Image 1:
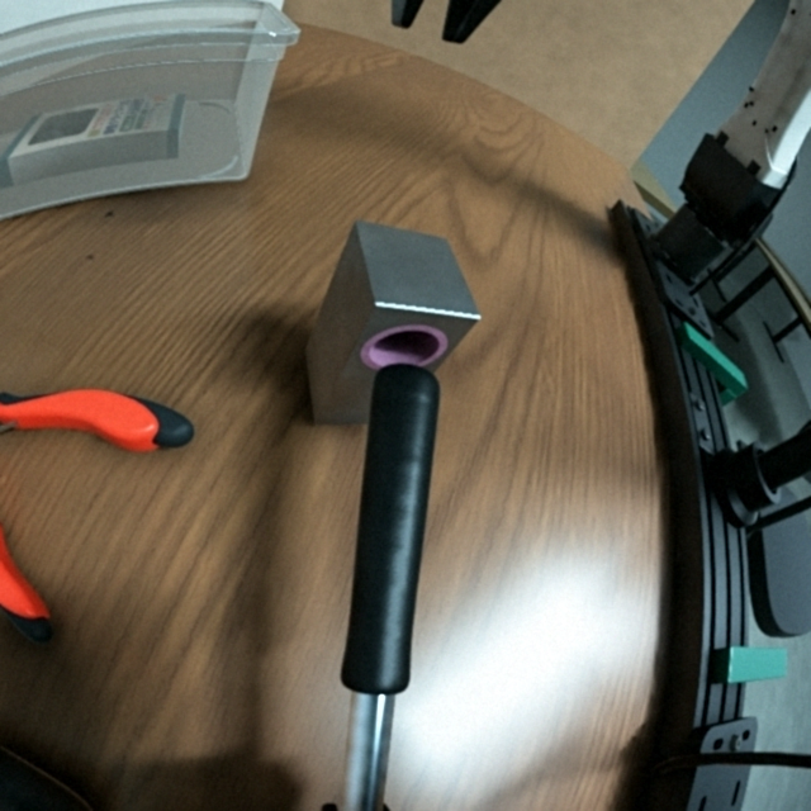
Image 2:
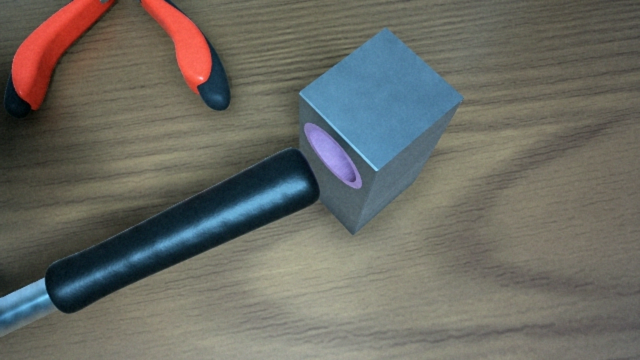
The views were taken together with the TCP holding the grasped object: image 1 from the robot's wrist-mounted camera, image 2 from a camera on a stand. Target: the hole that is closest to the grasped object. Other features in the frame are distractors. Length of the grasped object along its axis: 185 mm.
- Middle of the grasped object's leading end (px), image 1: (408, 373)
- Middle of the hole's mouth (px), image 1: (405, 349)
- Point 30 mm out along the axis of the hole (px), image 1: (430, 444)
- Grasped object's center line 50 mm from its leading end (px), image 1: (388, 553)
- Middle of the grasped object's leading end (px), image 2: (312, 170)
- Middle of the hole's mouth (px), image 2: (332, 156)
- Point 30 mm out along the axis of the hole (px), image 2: (256, 216)
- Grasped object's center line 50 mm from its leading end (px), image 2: (162, 240)
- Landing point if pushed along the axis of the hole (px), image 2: (330, 155)
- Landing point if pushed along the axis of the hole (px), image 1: (402, 350)
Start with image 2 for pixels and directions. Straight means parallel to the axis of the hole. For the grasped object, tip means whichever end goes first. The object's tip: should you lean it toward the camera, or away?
away
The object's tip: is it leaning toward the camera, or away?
toward
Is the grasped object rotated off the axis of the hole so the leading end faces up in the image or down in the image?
Down
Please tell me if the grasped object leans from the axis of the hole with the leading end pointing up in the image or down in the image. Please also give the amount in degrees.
Down, 14°
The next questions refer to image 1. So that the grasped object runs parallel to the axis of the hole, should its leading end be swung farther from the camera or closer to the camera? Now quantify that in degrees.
Closer, 3°
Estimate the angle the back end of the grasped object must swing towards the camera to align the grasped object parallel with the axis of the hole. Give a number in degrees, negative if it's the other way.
-3
